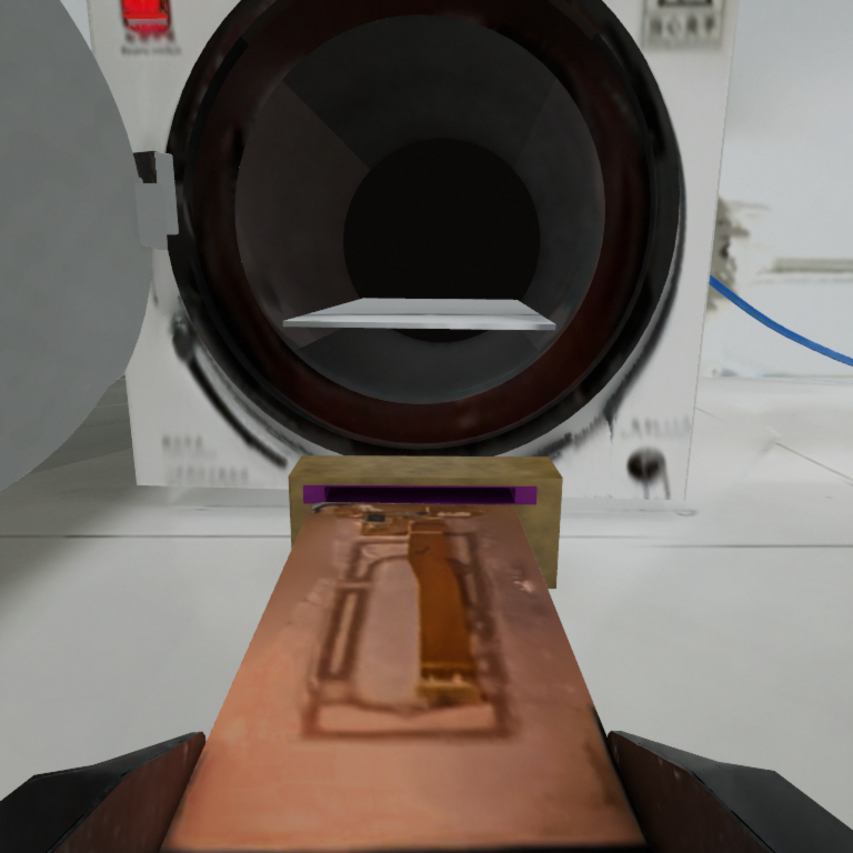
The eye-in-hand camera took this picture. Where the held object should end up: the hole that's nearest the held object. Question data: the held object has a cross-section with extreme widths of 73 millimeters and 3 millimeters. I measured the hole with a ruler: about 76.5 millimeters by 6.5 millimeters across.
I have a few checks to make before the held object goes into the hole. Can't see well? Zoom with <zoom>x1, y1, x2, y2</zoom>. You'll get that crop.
<zoom>140, 333, 660, 853</zoom>
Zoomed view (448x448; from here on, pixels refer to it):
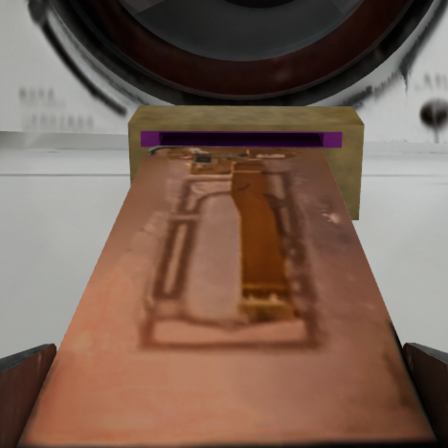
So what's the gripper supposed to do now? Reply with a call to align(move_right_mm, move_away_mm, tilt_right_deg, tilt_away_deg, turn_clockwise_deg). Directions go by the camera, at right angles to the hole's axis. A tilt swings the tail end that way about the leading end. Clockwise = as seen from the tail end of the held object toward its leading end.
align(2.3, 4.4, 0, 0, -1)
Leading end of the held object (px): [236, 149]
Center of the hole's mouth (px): [241, 139]
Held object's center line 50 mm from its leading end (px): [235, 204]
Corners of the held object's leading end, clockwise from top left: [153, 145], [317, 148], [317, 154], [153, 151]
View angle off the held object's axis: 21°
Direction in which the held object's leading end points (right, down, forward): [-0.01, -0.24, 0.97]
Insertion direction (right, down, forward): [-0.01, -0.24, 0.97]
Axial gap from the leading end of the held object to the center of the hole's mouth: 25 mm
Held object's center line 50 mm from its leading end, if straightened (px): [234, 203]
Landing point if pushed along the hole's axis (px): [236, 130]
